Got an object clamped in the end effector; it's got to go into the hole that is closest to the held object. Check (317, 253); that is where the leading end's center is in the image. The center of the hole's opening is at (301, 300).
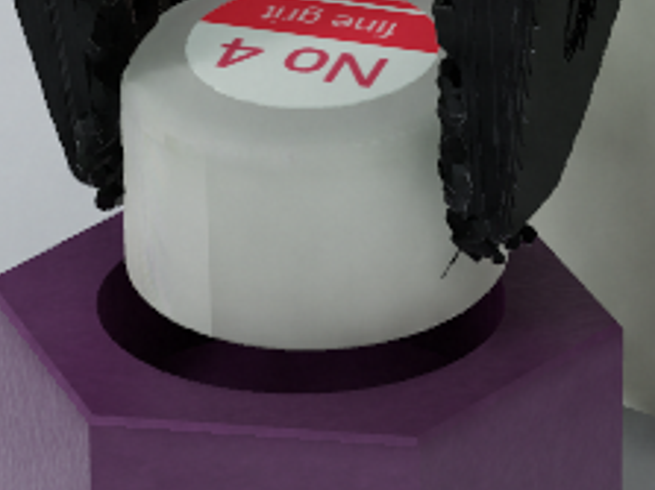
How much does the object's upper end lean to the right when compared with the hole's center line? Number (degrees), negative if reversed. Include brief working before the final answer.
Leading end at (317, 253)
10 mm back along its center line: (313, 143)
If it were straight, that would be at (316, 138)
The difference has a component of 3.2 px to the left
At about 12.75 px/mm, that's 3.2 / 12.75 = 0.3 mm
Its upper end leans asin(0.3 / 10) = 2° that way, so its leading end points to the right
=> -2
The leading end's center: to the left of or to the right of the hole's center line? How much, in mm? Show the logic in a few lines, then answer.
Leading end at (317, 253), hole at (301, 300)
Gap along the axis ≈ 2.6 mm
Pushed straight in, it lands at (317, 282)
Its miss has a component of 16.5 px to the right
Scale that way ≈ 12.66 px/mm
Offset = 16.5 / 12.66 = 1.3 mm
=> right, 1.3 mm
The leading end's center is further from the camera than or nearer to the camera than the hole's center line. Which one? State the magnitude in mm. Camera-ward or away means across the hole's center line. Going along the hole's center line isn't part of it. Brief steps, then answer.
Leading end at (317, 253), hole at (301, 300)
Gap along the axis ≈ 2.6 mm
Pushed straight in, it lands at (317, 282)
Its miss has a component of 18.0 px further from the camera
Scale that way ≈ 5.64 px/mm
Offset = 18.0 / 5.64 = 3.2 mm
=> further, 3.2 mm
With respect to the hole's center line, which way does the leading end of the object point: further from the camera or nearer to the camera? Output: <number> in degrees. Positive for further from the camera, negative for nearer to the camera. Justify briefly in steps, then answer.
If it were straight, the object would be seen about 64° from end-on
It's seen about 60° from end-on
Its upper end leans 64 - 60 = 4° nearer to the camera, so its leading end points further from the camera
=> 4
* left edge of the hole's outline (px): (96, 302)
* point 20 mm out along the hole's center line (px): (298, 70)
